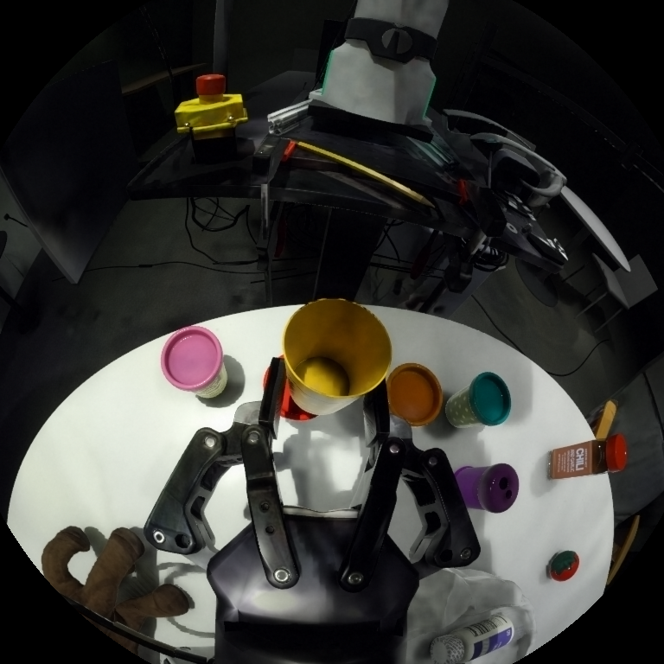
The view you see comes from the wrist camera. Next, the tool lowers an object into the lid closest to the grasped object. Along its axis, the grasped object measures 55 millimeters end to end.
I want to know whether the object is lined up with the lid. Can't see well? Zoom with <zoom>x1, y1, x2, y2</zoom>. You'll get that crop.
<zoom>230, 320, 390, 480</zoom>
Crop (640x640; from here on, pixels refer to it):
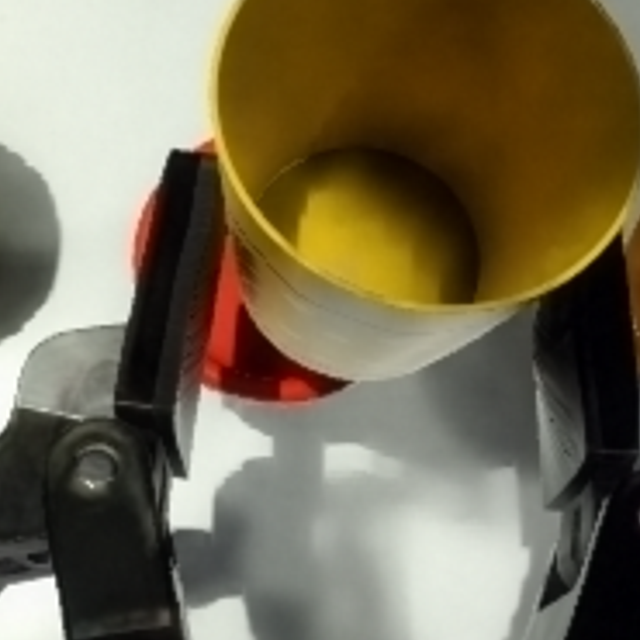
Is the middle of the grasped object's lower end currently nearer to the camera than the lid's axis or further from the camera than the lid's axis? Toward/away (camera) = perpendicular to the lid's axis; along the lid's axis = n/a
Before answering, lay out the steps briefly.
Lower end at [359, 261], lid at [279, 257]
Gap along the axis ≈ 26.3 mm
Pushed straight in, it lands at [341, 301]
Its miss has a component of 23.8 px nearer to the camera
Scale that way ≈ 5.51 px/mm
Offset = 23.8 / 5.51 = 4.3 mm
=> Nearer
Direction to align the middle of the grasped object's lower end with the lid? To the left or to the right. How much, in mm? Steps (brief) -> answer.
Lower end at [359, 261], lid at [279, 257]
Gap along the axis ≈ 26.3 mm
Pushed straight in, it lands at [341, 301]
Its miss has a component of 72.4 px to the right
Scale that way ≈ 5.77 px/mm
Offset = 72.4 / 5.77 = 12.5 mm
=> Left, 12.5 mm
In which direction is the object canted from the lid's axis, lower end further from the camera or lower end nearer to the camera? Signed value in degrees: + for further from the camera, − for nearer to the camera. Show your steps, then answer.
Lower end at [359, 261]
50 mm back along its center line: [429, 115]
If it were straight, that would be at [418, 133]
The difference has a component of 20.0 px further from the camera
At about 8.54 px/mm, that's 20.0 / 8.54 = 2.3 mm
Its tail end leans asin(2.3 / 50) = 3° that way, so its lower end points nearer to the camera
=> -3
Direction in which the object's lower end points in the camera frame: [-0.19, 0.49, 0.85]
